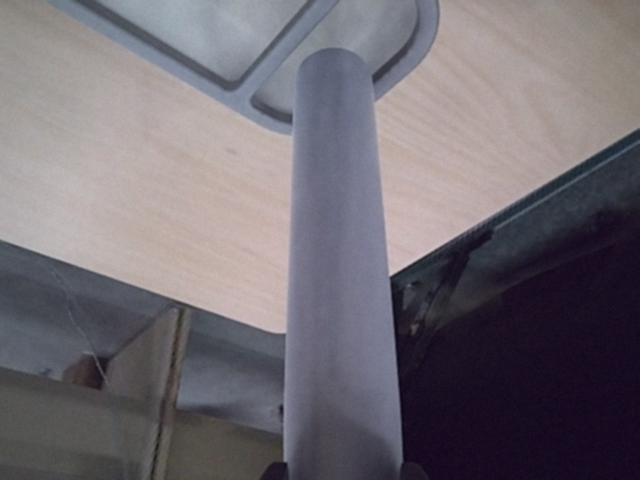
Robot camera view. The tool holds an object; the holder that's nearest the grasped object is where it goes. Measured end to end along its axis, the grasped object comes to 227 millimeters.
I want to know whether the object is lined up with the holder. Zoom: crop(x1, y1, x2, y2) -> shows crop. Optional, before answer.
crop(130, 0, 470, 340)
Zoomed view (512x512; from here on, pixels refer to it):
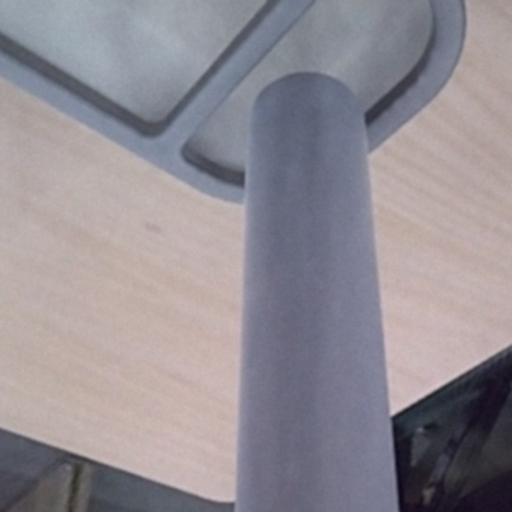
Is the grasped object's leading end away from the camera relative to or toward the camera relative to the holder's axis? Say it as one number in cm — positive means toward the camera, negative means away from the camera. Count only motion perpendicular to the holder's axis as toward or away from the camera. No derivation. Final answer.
-0.2
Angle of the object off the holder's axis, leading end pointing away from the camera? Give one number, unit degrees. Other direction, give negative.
+1
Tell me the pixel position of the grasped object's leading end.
(306, 117)
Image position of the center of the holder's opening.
(313, 98)
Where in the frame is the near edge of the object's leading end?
(306, 68)
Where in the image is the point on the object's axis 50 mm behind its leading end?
(310, 295)
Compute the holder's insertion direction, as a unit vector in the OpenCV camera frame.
[0.02, -0.81, 0.58]
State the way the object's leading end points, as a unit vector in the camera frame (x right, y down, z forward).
[0.00, -0.80, 0.59]
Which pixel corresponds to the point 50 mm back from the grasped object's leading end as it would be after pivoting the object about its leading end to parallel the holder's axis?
(304, 298)
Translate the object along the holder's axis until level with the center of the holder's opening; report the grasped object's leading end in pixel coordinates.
(306, 105)
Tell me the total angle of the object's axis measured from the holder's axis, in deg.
2°
